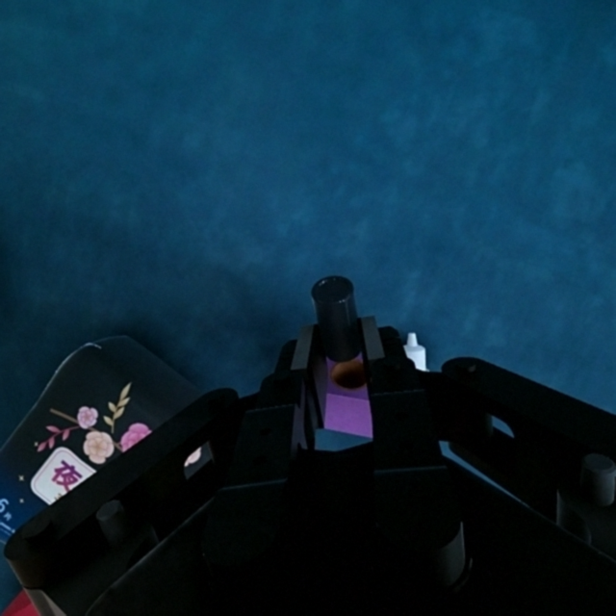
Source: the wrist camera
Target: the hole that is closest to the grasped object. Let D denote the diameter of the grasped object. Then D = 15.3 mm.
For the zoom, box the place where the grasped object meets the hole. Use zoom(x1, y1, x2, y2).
zoom(220, 260, 420, 460)
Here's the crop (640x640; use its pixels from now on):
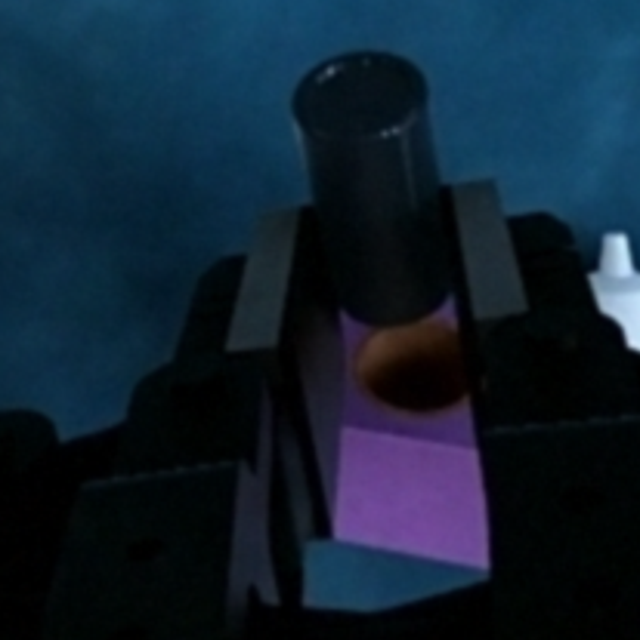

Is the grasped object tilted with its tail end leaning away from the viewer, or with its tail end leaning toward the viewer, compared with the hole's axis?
toward

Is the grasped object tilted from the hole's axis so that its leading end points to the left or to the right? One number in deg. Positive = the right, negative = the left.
6

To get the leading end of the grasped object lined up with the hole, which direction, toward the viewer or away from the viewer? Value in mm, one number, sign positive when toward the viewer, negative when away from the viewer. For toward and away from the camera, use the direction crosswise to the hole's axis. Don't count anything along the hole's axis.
-3.1

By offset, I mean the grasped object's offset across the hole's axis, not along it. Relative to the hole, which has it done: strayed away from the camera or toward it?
toward

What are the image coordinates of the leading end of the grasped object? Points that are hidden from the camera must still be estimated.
(392, 280)

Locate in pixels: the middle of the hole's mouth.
(419, 364)

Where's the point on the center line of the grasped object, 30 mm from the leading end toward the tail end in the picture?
(360, 102)

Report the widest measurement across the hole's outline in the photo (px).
120 px

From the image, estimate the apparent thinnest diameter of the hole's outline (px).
90 px

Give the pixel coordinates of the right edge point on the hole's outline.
(479, 365)

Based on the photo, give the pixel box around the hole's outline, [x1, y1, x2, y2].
[359, 321, 479, 411]

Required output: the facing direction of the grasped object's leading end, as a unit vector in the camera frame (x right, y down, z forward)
[0.17, 0.72, 0.67]

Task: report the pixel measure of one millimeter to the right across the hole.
7.5

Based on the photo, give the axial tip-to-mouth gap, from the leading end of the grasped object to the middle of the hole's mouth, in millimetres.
19.1 mm

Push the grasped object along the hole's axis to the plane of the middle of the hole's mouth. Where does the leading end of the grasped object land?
(393, 382)

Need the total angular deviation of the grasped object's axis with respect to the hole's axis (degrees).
7°
